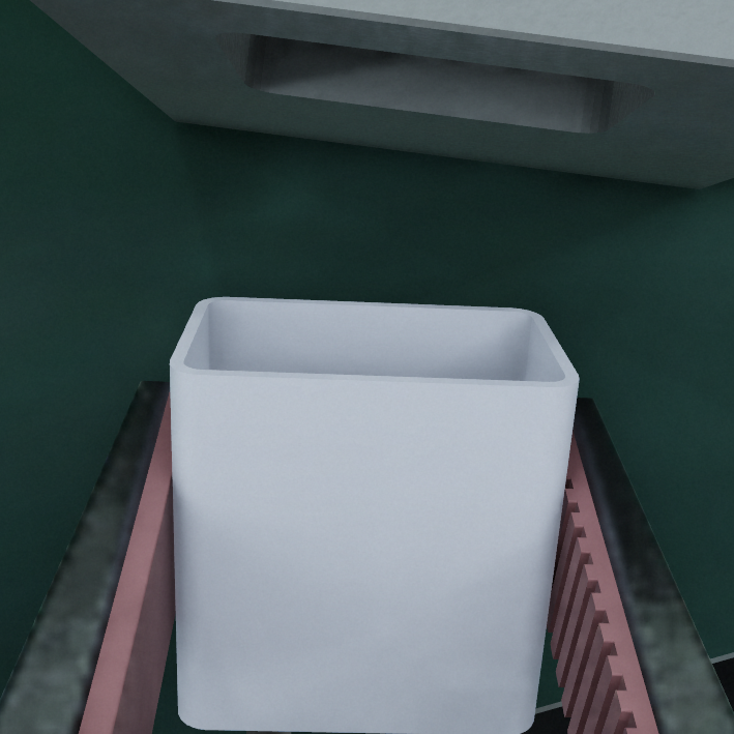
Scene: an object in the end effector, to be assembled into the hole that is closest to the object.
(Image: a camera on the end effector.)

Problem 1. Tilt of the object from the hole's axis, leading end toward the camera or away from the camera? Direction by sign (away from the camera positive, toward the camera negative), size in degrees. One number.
-17

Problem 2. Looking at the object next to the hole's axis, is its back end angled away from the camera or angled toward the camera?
Away

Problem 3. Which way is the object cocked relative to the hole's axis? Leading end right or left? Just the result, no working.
Left

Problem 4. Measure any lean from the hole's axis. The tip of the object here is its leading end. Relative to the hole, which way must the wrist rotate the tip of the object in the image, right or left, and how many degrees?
Right, 4 degrees

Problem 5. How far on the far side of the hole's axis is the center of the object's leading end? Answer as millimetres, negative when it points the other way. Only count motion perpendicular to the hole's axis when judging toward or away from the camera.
-0.4

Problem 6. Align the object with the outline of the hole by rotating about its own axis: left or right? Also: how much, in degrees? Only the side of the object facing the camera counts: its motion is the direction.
Left, 4 degrees

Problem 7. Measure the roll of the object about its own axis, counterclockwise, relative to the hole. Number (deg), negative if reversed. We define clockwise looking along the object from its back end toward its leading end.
-4

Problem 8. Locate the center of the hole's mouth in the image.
[429, 89]

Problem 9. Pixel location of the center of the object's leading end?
[373, 337]

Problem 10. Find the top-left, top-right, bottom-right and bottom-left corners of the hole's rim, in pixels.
[208, 28], [665, 87], [600, 135], [248, 90]

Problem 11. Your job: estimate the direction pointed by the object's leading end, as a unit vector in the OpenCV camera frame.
[0.05, -0.94, -0.34]

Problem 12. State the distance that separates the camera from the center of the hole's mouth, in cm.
12.5 cm

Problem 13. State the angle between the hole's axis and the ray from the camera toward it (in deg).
78 degrees

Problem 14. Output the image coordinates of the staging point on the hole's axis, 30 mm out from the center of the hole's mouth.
[398, 324]

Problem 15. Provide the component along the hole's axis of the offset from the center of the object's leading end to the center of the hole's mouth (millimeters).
32.1 mm

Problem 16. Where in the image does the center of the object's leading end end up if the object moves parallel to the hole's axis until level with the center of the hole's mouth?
[406, 85]

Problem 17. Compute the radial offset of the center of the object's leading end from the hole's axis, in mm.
3.0 mm
